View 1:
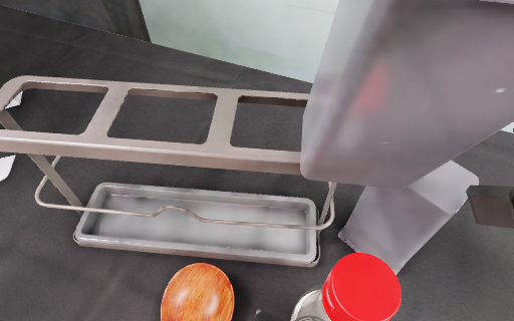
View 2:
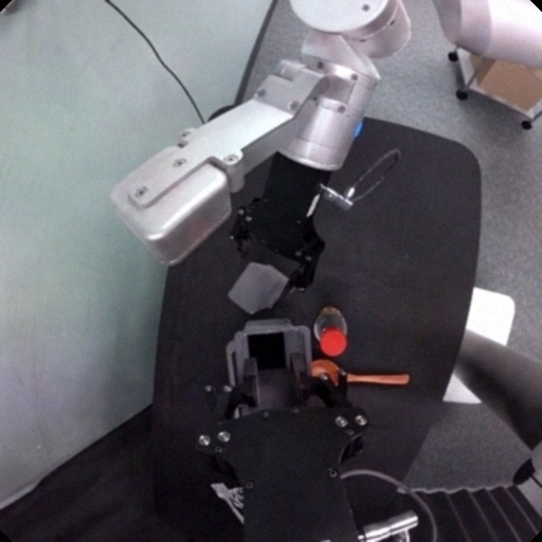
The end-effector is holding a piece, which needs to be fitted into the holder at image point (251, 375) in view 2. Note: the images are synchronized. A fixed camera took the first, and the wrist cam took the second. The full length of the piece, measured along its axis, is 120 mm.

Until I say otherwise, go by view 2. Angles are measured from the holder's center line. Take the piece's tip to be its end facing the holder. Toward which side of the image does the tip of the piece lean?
Left
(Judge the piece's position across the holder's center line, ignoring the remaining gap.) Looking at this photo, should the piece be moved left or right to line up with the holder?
It should be moved left.
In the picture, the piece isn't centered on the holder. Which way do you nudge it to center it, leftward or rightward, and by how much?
Leftward, 20 mm
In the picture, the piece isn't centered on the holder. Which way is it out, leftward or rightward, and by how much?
Rightward, 20 mm
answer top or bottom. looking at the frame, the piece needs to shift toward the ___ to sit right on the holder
bottom
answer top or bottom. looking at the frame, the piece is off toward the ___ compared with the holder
top
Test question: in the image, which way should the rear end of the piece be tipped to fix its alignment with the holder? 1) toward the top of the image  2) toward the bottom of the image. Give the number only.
2
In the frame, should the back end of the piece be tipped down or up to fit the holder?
down
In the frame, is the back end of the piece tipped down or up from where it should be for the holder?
up
